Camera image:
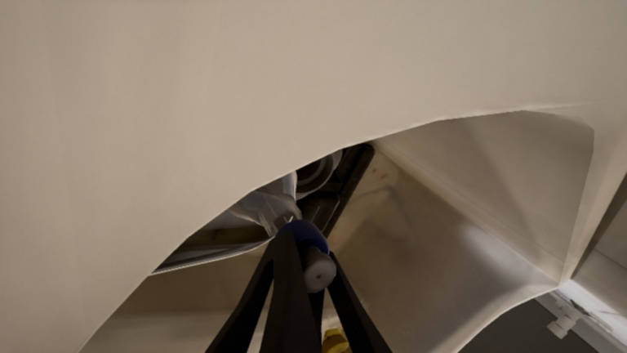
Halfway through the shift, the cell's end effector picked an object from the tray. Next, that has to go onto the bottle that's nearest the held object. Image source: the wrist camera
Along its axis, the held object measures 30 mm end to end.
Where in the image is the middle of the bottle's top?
(285, 224)
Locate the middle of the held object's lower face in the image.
(296, 241)
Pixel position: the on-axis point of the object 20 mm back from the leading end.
(310, 263)
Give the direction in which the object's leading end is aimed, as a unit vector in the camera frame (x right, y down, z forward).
[-0.37, -0.31, 0.87]
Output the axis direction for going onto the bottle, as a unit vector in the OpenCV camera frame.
[-0.50, -0.56, 0.66]
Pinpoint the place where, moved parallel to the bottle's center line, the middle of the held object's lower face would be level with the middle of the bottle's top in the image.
(290, 231)
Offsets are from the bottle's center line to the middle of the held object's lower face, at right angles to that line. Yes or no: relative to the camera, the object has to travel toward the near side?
Yes
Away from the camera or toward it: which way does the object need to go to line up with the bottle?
toward
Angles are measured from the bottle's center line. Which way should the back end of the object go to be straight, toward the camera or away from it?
Away from the camera, by 20°.
